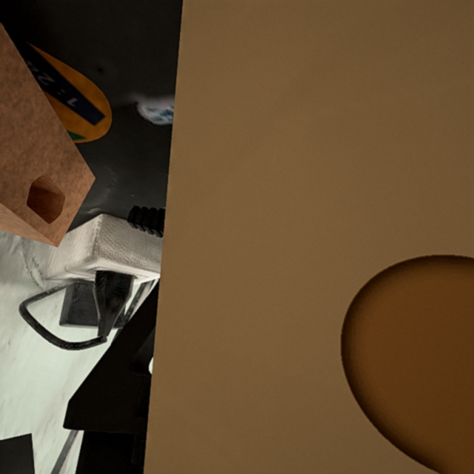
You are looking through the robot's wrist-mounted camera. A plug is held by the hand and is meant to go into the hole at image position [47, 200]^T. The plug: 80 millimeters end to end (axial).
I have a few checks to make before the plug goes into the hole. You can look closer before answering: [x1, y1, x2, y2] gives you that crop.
[0, 80, 220, 300]
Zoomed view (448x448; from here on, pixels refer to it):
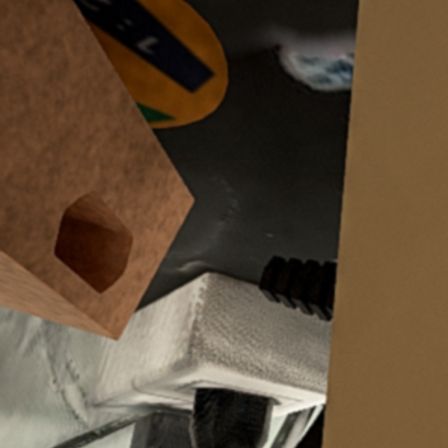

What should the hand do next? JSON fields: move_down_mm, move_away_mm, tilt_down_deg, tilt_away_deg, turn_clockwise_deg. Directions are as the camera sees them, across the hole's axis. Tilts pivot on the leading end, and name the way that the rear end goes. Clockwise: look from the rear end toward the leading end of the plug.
{"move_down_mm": 3.9, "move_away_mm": -20.7, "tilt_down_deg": 3, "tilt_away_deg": 10, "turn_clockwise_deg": 0}

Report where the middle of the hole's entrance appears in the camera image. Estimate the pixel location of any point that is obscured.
(97, 244)

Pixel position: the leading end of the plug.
(272, 278)

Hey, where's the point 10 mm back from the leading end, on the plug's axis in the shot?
(309, 287)

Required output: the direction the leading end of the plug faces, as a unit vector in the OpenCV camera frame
[-0.96, -0.22, 0.18]

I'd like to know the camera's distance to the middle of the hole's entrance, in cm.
15.3 cm

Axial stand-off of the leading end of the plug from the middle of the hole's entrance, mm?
29.6 mm

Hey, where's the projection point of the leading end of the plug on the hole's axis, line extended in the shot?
(233, 285)

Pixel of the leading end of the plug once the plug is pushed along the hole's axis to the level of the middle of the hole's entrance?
(155, 243)
